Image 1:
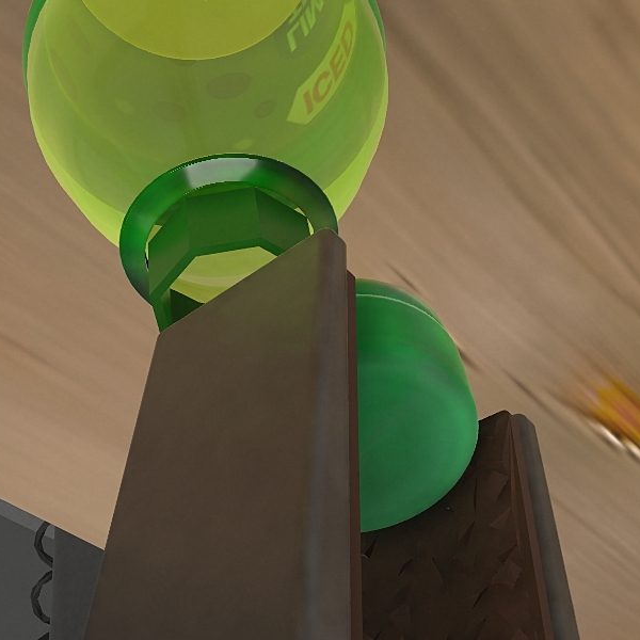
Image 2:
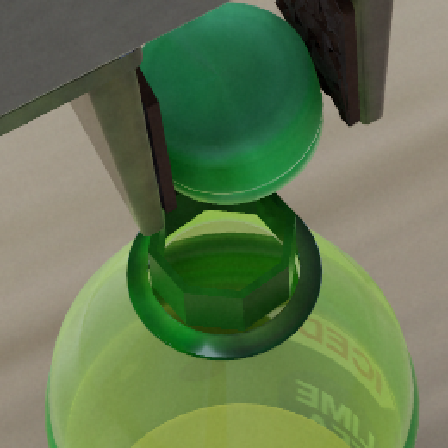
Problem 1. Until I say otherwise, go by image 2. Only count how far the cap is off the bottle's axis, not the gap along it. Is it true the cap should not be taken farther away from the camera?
Yes
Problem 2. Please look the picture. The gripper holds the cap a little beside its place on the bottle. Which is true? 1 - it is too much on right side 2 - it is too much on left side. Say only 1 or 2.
1
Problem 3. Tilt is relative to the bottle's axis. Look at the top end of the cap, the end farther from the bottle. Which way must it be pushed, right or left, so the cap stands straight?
Right
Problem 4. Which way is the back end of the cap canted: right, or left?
It's canted left.
